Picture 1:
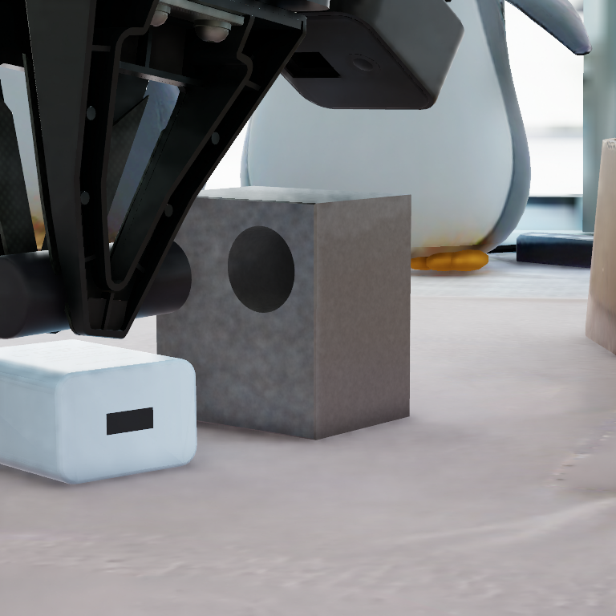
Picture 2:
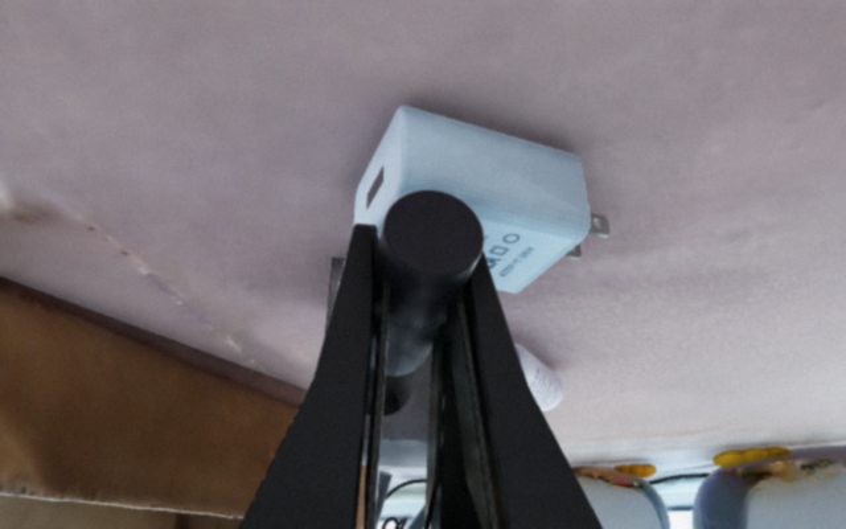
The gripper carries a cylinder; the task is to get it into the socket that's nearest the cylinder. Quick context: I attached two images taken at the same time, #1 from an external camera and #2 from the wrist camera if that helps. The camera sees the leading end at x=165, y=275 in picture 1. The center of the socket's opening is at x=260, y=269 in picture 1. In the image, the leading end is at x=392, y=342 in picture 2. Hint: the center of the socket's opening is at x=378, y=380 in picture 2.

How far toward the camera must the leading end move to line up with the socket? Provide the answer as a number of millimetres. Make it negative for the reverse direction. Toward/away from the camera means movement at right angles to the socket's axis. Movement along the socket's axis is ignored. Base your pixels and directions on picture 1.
-0.6
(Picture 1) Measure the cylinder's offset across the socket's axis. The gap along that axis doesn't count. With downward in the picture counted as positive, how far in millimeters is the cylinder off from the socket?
-1.6 mm
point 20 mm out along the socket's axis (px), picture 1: x=206, y=276
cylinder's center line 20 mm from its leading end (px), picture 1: x=103, y=283
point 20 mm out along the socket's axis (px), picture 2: x=386, y=356
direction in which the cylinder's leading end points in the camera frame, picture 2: [-0.19, 0.49, 0.85]
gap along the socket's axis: 34.7 mm
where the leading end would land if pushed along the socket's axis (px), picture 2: x=377, y=385
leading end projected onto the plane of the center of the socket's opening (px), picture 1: x=261, y=262
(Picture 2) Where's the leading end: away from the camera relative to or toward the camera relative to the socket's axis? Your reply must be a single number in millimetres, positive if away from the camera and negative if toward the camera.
-1.7
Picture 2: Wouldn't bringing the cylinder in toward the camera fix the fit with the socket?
No
